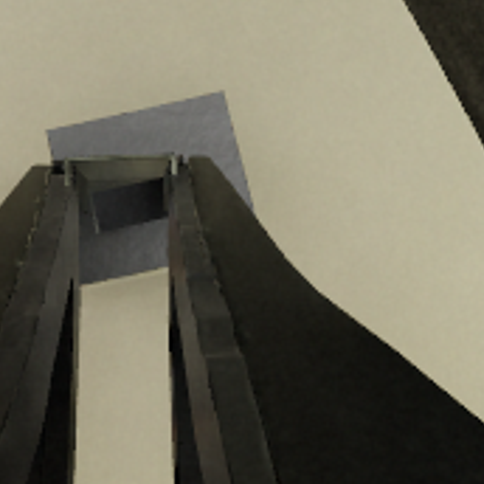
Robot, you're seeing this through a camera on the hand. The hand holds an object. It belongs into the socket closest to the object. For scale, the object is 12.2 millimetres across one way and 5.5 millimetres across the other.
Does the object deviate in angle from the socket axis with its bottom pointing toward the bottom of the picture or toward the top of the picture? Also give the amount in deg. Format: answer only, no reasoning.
4.7° up
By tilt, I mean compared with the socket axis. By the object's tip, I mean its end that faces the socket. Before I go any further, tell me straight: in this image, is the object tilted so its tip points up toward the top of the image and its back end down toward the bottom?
Yes
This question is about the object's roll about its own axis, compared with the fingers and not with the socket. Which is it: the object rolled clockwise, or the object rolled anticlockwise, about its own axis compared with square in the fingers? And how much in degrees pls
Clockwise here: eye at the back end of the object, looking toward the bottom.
1.2° anticlockwise
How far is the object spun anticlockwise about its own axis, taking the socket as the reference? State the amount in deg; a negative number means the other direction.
-10.9
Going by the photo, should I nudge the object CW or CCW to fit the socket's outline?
Nudge it 10.9° CCW.
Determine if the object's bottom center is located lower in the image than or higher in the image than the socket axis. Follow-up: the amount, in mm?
0.5 mm lower
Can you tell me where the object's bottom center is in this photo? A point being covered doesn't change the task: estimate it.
(125, 193)
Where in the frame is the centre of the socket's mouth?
(140, 193)
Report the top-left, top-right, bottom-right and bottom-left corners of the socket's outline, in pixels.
(84, 176), (183, 154), (196, 210), (96, 233)
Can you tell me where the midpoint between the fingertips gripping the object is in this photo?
(123, 201)
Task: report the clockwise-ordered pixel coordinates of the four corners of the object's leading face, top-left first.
(84, 176), (166, 173), (167, 210), (85, 212)
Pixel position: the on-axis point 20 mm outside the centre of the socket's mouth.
(140, 175)
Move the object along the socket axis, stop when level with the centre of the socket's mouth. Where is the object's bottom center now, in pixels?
(126, 197)
